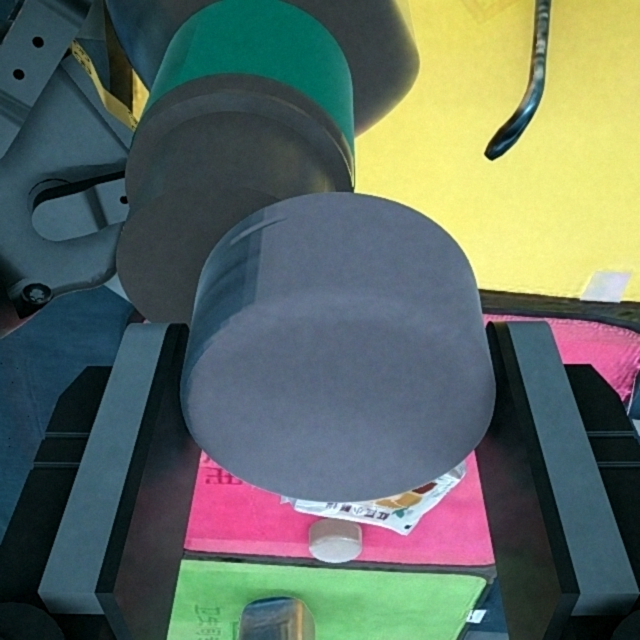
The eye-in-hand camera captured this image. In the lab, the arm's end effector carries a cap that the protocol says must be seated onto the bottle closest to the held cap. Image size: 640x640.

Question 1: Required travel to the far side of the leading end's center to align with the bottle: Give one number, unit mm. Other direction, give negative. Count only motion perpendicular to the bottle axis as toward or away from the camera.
-0.8

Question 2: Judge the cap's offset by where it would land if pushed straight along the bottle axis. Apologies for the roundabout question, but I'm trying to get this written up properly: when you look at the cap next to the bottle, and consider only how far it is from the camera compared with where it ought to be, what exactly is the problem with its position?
It's too far from the camera

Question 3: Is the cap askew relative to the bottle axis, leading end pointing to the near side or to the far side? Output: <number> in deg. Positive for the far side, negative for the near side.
1

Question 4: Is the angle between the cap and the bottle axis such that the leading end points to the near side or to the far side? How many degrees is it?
far side, 1 deg

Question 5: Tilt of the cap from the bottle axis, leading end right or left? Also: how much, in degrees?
right, 1 deg

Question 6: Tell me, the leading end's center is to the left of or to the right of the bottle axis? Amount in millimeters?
right, 16.1 mm
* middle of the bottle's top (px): (226, 277)
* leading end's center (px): (336, 308)
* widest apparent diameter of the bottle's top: 223 px
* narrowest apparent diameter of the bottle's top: 166 px
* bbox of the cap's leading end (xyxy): [198, 189, 476, 399]
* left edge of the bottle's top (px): (114, 269)
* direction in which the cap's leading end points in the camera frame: [0.02, -0.68, 0.74]
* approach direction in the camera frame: [0.01, -0.69, 0.72]
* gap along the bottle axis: 4.1 mm
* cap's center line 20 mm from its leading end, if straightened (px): (338, 420)
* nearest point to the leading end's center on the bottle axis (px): (223, 296)
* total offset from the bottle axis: 16.1 mm
